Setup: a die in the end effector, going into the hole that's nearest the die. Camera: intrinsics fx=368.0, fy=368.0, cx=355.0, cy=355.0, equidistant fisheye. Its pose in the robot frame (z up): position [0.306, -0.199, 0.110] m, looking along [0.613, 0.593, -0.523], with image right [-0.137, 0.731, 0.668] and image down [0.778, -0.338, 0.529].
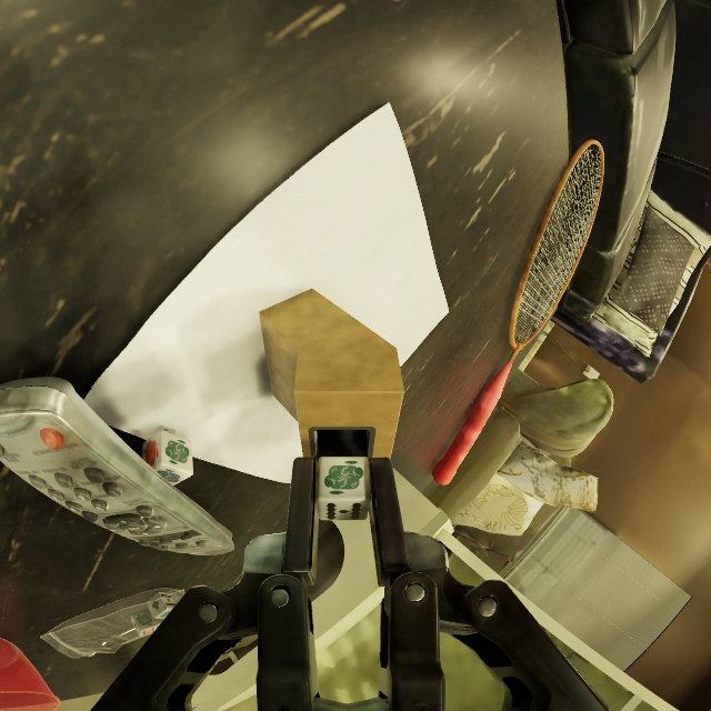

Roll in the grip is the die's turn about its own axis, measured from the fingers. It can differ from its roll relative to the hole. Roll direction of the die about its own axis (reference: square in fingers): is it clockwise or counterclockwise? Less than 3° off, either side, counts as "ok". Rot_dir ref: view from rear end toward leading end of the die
ok
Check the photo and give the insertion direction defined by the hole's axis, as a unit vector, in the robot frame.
[-0.07, 0.64, -0.77]
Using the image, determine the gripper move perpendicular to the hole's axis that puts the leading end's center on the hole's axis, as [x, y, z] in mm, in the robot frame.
[6.0, 0.6, 0.0]
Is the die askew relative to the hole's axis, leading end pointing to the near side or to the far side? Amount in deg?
1.6° to the far side
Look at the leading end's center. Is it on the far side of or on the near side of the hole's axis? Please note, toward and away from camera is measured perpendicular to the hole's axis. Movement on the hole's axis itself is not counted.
Near side
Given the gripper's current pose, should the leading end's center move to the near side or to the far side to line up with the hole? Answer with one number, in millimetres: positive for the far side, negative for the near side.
+6.0
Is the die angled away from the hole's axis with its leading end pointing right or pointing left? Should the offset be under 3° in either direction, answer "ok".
ok
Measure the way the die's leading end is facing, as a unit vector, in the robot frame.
[-0.04, 0.64, -0.77]
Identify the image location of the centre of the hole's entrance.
(342, 445)
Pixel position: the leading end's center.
(343, 468)
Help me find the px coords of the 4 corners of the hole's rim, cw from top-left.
(313, 430), (370, 429), (367, 459), (316, 459)
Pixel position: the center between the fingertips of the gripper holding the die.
(342, 471)
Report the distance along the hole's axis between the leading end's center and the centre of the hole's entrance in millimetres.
13.0 mm
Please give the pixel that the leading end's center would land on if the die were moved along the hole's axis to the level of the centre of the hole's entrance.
(342, 436)
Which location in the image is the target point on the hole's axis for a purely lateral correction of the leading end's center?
(342, 476)
